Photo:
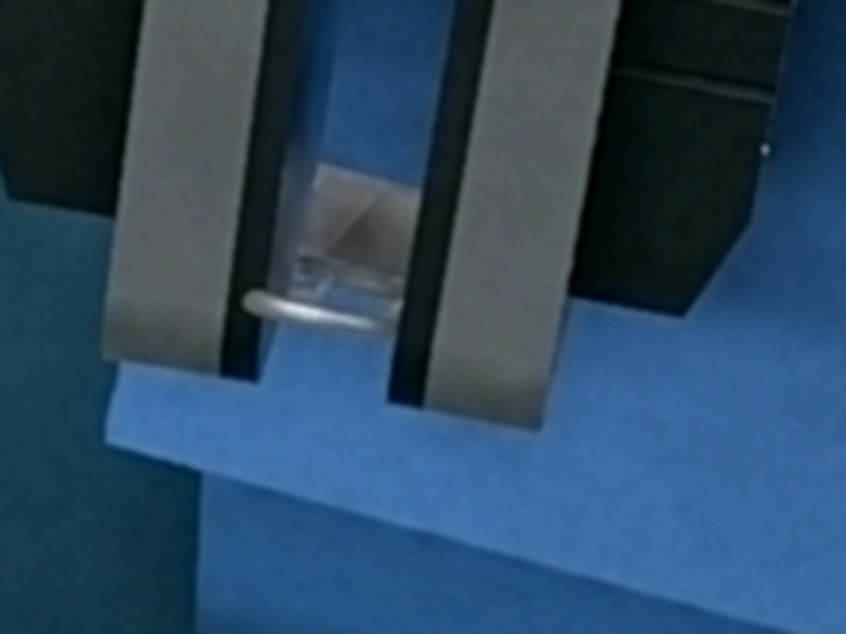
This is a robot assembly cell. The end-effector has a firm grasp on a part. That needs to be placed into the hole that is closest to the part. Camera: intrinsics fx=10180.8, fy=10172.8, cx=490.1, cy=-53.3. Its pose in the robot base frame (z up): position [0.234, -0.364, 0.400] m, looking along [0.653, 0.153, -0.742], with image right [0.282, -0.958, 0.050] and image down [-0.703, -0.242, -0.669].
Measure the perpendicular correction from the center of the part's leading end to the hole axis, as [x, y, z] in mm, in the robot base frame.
[-0.9, -0.5, -1.4]
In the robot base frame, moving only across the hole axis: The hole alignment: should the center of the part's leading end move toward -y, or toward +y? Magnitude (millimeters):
0.5 mm -y
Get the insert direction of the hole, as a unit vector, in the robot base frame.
[0.84, 0.00, -0.54]
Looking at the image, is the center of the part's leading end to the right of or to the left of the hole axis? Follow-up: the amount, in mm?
0.2 mm left
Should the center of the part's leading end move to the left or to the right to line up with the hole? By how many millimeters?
0.2 mm right
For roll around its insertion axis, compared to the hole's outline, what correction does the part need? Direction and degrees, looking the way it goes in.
Clockwise 2.6°
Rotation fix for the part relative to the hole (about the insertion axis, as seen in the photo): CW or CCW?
CW
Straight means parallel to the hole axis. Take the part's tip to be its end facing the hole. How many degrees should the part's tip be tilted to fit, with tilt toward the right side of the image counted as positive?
8.9°
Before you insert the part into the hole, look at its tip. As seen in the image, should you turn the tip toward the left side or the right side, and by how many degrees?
The right side, 8.9 degrees
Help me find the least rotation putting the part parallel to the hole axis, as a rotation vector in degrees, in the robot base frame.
[-3, -14, -5]
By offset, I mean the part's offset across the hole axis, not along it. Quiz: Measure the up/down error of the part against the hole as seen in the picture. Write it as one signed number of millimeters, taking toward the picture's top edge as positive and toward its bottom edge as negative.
+1.7 mm
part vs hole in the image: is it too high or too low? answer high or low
high
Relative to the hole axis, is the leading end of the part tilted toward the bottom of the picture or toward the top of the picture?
down
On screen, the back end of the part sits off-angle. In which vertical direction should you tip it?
Down
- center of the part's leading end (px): (370, 277)
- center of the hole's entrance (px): (427, 253)
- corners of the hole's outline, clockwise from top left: (314, 171), (561, 238), (539, 335), (293, 267)
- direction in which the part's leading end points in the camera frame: [0.05, -0.02, 1.00]
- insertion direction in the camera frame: [0.21, -0.23, 0.95]
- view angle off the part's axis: 4.9°
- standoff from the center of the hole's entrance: 10.8 mm
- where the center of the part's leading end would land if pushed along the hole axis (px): (422, 216)
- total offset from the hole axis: 1.7 mm
